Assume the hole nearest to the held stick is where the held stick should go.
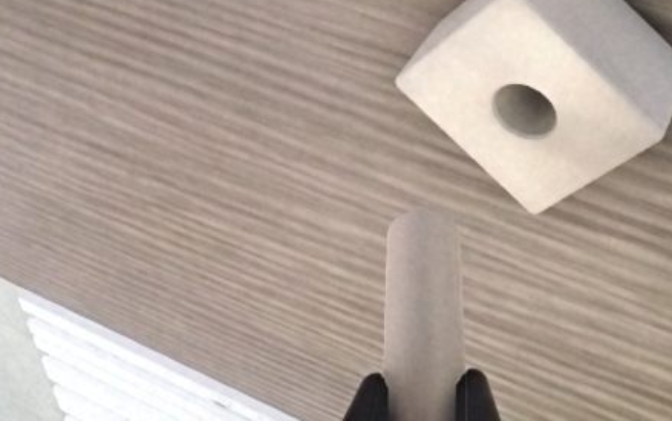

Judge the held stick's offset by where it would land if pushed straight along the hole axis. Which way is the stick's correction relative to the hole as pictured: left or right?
Right
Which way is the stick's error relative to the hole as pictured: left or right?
Left
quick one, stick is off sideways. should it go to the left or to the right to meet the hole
to the right
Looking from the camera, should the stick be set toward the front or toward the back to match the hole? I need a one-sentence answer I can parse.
It should be set toward the front.
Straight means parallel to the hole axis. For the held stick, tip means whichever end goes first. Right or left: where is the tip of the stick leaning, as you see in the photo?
left
